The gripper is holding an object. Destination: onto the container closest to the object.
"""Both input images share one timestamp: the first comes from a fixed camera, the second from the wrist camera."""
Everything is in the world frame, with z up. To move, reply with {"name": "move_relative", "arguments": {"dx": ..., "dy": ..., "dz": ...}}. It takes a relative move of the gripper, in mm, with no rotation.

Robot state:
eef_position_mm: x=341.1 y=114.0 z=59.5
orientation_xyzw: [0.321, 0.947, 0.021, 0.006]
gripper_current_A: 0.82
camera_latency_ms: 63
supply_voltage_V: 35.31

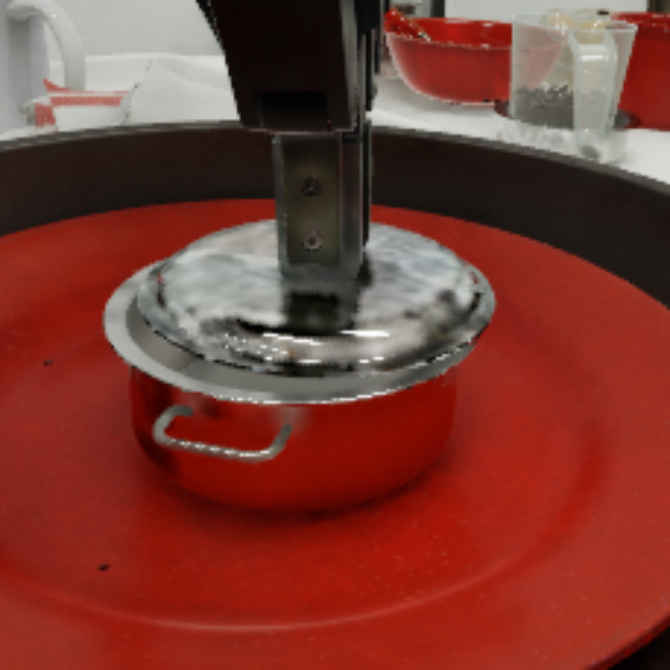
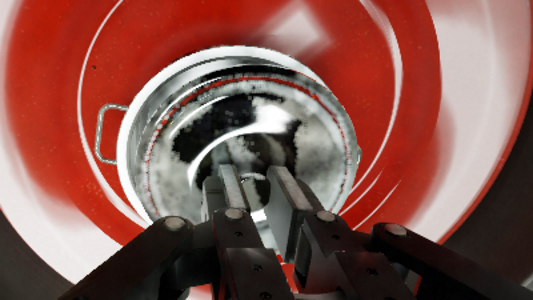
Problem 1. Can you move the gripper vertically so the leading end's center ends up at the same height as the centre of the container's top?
{"name": "move_relative", "arguments": {"dx": 0.0, "dy": 0.0, "dz": -1.4}}
